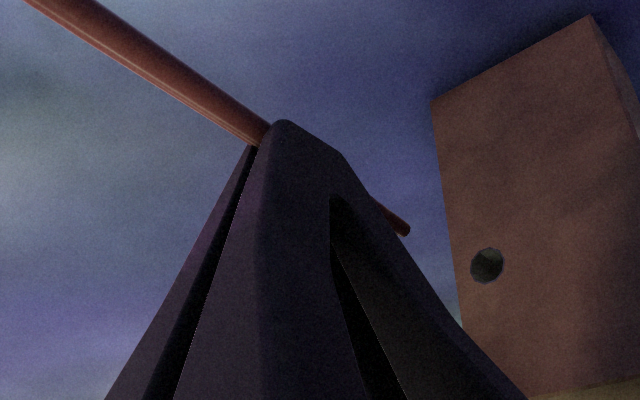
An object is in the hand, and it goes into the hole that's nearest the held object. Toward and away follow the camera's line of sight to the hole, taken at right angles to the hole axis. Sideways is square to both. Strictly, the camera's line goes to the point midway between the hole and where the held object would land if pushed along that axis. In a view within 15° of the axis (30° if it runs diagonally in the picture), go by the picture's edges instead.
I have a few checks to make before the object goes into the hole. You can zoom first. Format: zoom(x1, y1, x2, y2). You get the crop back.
zoom(340, 180, 510, 350)
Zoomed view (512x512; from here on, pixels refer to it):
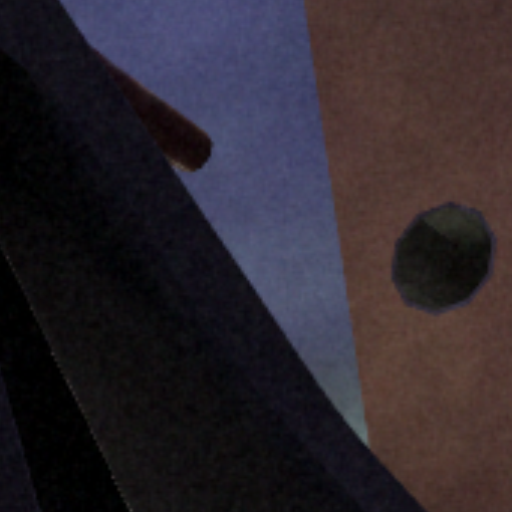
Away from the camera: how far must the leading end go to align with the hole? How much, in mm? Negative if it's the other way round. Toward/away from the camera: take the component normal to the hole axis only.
-0.1
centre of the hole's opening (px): [442, 258]
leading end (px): [194, 152]
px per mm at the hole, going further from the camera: 12.1
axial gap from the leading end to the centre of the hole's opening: 26.3 mm
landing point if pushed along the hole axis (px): [410, 299]
